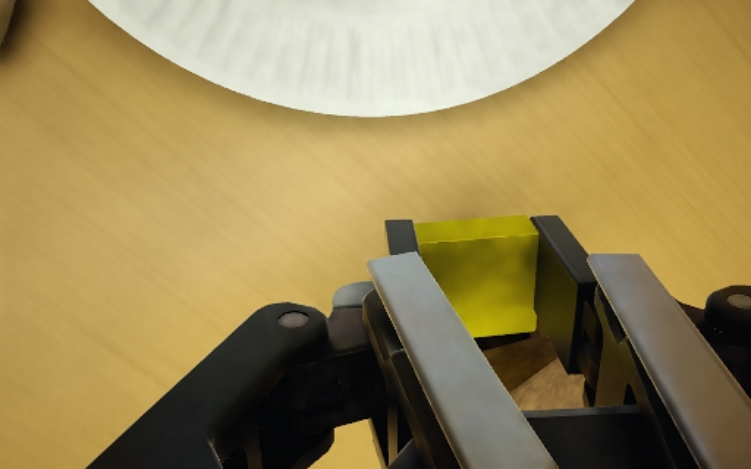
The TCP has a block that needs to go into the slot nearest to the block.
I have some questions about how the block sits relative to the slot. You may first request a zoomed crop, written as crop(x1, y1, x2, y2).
crop(360, 140, 620, 400)
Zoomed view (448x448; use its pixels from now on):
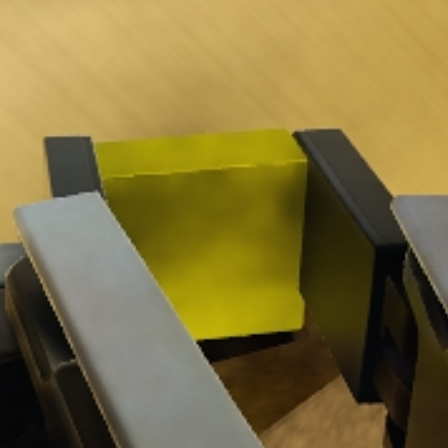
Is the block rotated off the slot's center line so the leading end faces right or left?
Left
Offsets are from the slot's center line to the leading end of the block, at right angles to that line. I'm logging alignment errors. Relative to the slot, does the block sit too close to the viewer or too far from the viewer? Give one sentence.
It sits too close to the viewer.
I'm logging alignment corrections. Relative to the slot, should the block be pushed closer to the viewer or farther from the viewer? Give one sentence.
It should be pushed farther from the viewer.
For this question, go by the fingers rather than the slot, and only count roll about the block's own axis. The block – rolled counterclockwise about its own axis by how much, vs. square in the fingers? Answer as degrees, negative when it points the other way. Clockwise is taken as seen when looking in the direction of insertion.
6
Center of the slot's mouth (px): (195, 341)
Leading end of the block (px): (185, 320)
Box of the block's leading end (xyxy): [71, 288, 304, 354]
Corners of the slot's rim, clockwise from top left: (86, 346), (284, 293), (312, 336), (99, 392)
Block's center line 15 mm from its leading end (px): (189, 228)
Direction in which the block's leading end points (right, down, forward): [0.02, 0.91, 0.40]
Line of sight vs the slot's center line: 58°
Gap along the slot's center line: 9 mm
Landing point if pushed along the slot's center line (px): (196, 370)
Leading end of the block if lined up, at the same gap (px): (185, 292)
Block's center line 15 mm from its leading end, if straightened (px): (166, 230)
